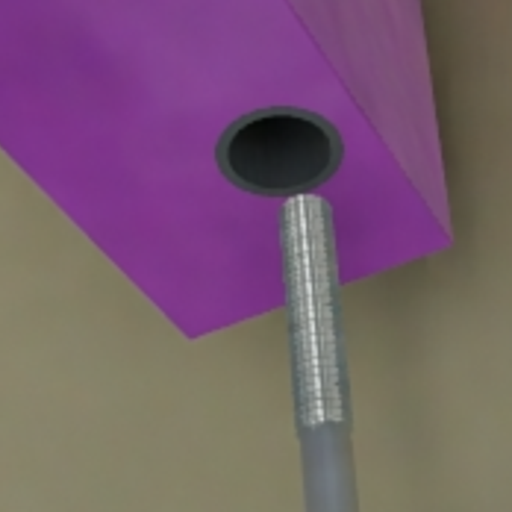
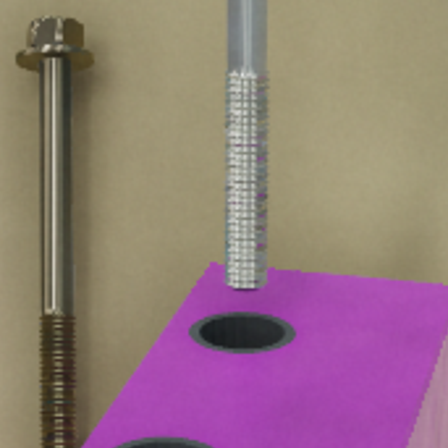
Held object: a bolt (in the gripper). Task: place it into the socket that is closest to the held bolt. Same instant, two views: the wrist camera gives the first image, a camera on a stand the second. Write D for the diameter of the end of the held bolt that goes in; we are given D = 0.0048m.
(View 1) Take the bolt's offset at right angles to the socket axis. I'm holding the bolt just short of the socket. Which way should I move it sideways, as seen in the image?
Left.
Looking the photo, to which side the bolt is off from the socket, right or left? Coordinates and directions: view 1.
Right
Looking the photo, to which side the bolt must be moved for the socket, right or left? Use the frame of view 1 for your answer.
Left
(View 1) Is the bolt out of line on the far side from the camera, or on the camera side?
On the far side from the camera, 3.0 mm.
